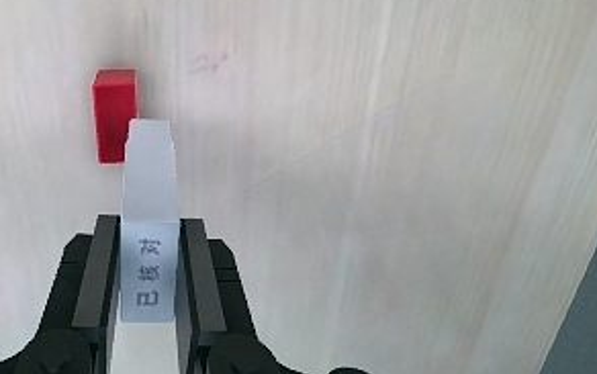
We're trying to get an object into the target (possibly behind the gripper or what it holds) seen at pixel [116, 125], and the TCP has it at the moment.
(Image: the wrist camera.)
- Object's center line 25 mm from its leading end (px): [148, 194]
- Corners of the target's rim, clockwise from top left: [94, 86], [132, 85], [136, 160], [100, 162]
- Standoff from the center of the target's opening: 1.52 cm
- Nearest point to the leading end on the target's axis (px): [113, 140]
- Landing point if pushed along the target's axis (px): [147, 142]
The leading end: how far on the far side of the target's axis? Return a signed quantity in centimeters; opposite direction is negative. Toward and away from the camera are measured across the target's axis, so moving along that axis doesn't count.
0.73
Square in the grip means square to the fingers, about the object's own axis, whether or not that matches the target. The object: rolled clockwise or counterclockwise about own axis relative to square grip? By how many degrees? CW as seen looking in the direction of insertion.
2° counterclockwise
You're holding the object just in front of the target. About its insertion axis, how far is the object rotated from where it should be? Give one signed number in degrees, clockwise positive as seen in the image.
+3°
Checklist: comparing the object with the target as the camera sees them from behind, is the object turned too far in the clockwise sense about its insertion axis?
Yes
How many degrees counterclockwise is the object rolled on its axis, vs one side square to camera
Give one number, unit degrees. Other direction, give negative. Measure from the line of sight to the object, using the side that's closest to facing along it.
-2
